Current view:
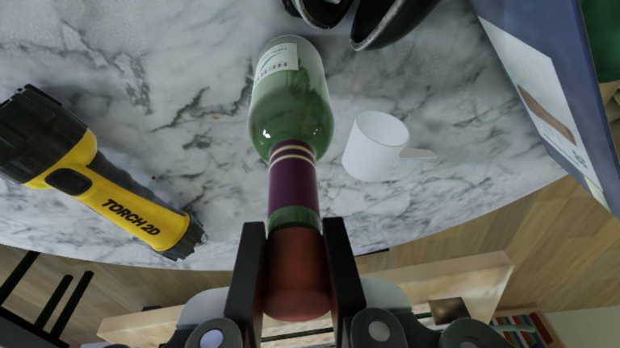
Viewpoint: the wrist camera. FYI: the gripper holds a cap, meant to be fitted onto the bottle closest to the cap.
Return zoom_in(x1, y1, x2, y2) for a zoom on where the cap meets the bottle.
zoom_in(200, 188, 360, 348)
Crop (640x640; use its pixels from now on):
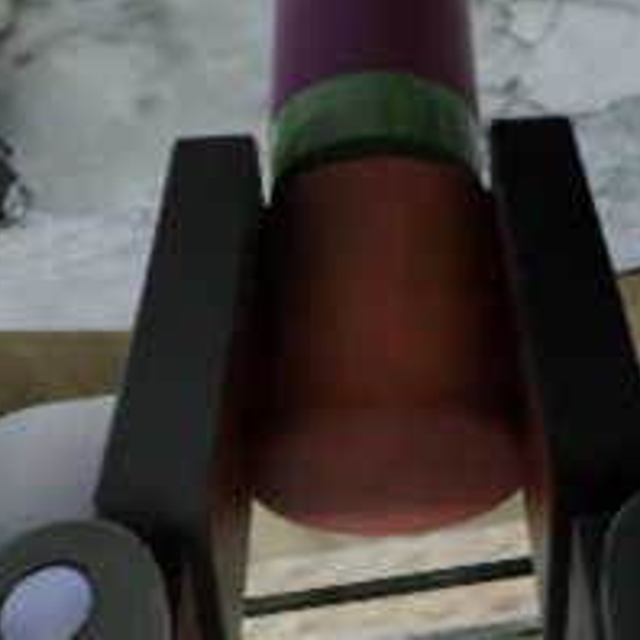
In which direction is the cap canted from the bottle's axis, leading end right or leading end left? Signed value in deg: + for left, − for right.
0
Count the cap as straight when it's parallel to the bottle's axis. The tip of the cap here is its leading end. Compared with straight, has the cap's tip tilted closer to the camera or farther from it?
Farther from the camera.
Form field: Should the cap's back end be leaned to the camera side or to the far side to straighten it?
The back end should be leaned 3° to the far side.
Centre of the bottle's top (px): (377, 203)
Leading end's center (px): (382, 240)
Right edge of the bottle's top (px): (486, 198)
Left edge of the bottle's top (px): (267, 207)
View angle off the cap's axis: 54°
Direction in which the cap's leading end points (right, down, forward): [-0.07, -0.63, 0.77]
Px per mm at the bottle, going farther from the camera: 6.1
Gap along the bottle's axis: 4.3 mm
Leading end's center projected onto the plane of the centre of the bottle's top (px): (381, 202)
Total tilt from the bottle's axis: 3°
